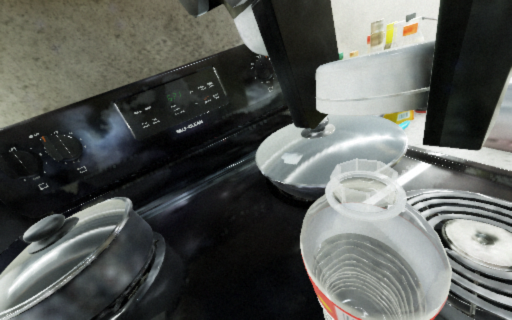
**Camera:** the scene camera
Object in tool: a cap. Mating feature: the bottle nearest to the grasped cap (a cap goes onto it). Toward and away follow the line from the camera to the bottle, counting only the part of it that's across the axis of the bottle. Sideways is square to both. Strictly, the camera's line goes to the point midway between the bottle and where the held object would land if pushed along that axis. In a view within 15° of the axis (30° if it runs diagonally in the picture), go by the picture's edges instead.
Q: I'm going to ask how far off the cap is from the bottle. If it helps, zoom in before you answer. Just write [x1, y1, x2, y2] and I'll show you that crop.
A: [212, 20, 512, 320]
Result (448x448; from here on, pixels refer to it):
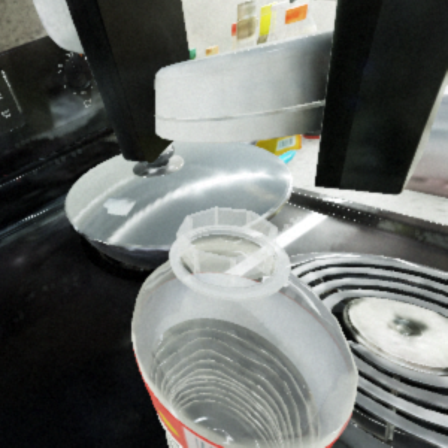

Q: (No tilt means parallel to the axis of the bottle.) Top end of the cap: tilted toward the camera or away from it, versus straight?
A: Away

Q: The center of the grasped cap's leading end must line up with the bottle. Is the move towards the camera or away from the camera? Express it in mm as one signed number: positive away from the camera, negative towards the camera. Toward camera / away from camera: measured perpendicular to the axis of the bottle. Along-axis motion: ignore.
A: 7.5

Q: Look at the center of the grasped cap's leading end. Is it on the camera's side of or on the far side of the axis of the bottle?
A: Camera's side

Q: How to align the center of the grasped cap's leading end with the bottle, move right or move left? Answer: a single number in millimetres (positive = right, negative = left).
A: -2.5

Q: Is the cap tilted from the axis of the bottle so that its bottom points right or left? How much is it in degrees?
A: 3° left

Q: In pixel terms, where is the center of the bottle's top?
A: (224, 230)

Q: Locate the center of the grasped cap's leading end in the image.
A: (239, 122)

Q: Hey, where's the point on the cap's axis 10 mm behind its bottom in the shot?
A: (244, 59)

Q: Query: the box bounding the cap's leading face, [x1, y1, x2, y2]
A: [156, 104, 358, 143]

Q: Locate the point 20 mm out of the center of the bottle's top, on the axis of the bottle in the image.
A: (224, 162)

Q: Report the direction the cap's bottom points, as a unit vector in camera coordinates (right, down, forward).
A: [0.21, 0.89, 0.41]

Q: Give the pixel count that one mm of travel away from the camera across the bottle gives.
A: 2.4

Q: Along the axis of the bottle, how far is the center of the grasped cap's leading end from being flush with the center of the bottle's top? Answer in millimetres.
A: 31.5 mm

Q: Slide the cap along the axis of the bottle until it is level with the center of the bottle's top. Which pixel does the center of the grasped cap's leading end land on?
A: (235, 250)

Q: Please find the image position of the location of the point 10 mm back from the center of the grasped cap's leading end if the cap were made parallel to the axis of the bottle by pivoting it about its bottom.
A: (241, 60)
